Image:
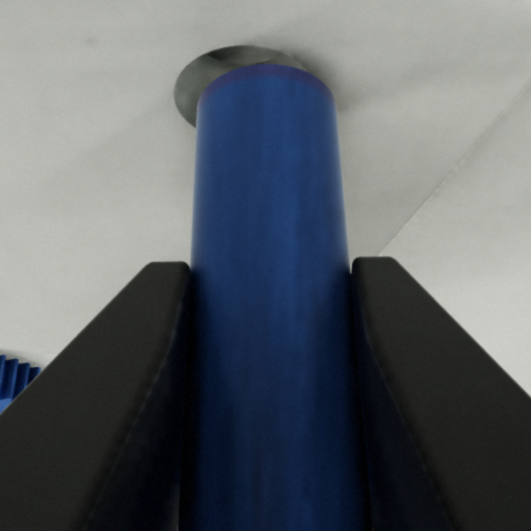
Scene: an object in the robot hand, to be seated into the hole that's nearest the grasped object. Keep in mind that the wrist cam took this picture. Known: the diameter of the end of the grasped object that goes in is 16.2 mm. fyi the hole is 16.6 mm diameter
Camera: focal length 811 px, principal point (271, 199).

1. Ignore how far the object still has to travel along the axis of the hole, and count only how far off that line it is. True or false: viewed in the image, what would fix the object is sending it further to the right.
False
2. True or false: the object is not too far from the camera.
True
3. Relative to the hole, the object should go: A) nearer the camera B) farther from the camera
B
